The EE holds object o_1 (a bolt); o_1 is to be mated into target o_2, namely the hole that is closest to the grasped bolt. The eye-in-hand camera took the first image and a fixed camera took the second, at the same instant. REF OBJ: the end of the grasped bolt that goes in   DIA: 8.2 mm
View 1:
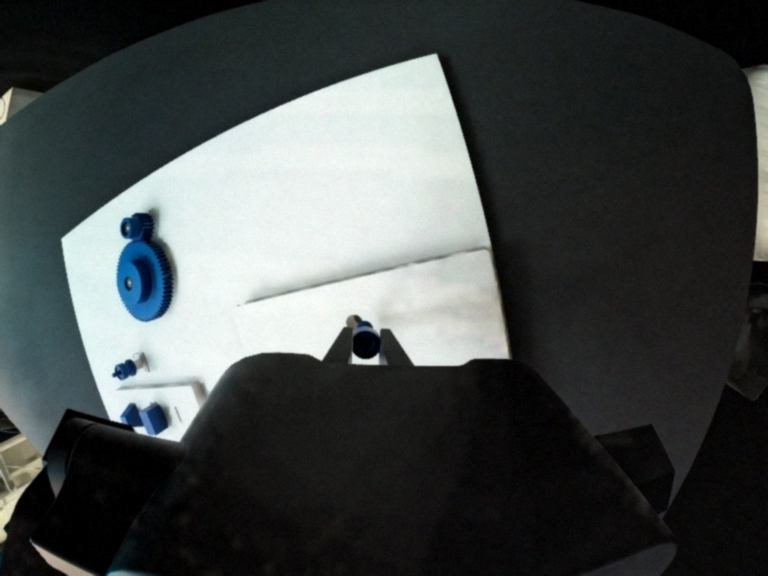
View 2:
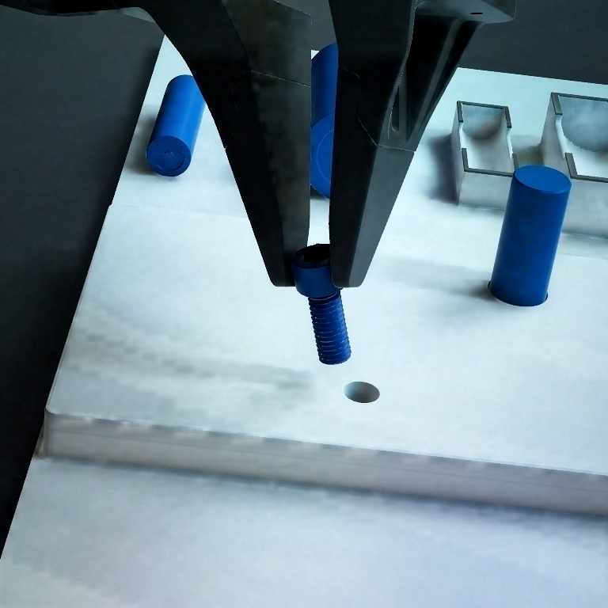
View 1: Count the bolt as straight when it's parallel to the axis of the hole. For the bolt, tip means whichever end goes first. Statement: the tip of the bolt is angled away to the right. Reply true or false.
false

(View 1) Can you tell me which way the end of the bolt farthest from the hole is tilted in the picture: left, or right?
Right

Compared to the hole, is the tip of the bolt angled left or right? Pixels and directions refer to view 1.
Left.

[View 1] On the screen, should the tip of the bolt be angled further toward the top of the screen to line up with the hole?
Yes

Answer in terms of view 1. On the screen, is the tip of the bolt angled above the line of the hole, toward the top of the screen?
No

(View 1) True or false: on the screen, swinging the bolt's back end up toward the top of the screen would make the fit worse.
True

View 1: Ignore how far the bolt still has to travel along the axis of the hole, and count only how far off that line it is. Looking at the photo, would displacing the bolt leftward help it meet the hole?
Yes

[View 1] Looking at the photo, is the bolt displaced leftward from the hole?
No

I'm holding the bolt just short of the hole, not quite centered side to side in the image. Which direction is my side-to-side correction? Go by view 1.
Leftward.
